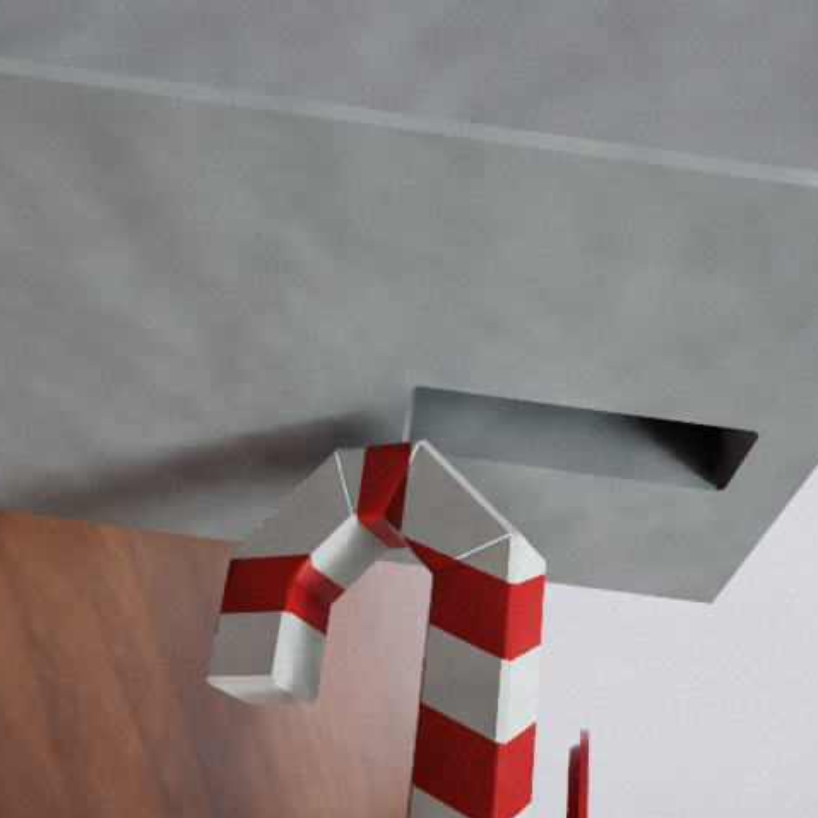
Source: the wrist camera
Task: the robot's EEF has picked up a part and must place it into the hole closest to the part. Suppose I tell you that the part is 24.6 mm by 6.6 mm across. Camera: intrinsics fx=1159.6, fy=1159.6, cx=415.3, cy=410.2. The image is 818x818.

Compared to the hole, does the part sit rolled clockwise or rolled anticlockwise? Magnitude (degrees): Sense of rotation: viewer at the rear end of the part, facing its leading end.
29° anticlockwise
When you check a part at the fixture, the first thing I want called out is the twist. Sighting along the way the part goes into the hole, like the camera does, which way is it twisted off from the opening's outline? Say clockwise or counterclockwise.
counterclockwise
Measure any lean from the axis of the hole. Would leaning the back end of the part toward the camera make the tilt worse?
No
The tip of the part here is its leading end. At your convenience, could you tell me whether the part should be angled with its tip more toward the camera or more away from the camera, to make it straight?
Away
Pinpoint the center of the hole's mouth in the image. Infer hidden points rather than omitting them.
(574, 441)
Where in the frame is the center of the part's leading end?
(395, 459)
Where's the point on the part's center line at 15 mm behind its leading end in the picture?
(372, 639)
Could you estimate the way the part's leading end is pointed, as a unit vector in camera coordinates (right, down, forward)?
[0.11, -0.88, 0.46]
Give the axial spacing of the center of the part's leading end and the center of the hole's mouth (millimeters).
3.1
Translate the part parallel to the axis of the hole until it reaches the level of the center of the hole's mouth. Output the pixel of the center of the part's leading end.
(399, 427)
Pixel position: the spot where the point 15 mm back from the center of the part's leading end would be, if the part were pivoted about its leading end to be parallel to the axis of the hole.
(373, 632)
